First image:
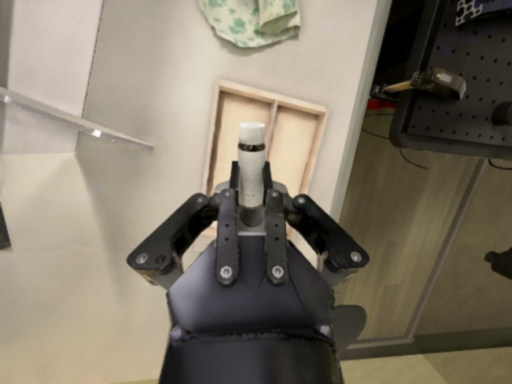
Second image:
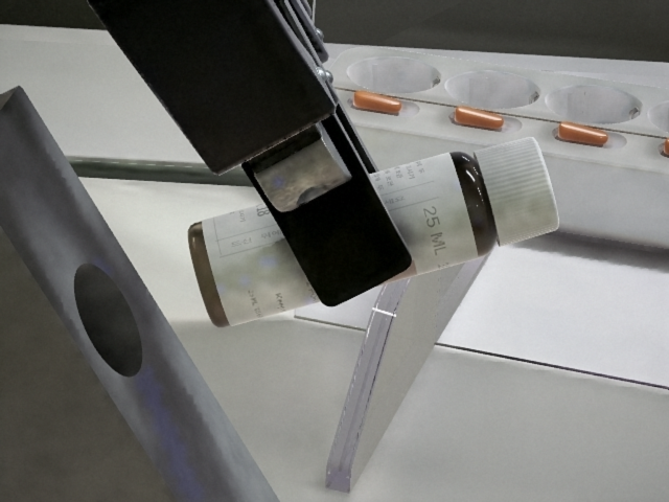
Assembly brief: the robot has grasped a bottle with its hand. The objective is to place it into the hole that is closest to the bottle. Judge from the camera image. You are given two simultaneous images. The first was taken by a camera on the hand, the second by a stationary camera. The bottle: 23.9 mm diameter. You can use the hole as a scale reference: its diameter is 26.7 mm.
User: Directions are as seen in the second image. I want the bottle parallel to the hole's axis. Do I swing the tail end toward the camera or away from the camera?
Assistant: Toward

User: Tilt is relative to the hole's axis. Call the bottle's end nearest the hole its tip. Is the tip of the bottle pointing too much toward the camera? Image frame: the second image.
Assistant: Yes

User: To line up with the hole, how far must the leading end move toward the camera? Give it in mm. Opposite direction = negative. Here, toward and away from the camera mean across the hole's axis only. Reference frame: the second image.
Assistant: 6

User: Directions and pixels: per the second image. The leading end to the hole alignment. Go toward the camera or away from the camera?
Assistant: Toward
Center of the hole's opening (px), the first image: [251, 216]
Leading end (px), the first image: [250, 202]
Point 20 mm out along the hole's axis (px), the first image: [255, 205]
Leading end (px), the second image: [200, 277]
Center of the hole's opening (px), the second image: [108, 319]
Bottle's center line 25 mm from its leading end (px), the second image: [311, 247]
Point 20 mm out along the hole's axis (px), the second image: [187, 284]
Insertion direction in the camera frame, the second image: [-0.87, 0.39, 0.30]
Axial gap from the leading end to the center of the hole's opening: 21 mm
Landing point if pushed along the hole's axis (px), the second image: [119, 315]
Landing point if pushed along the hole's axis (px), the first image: [246, 214]
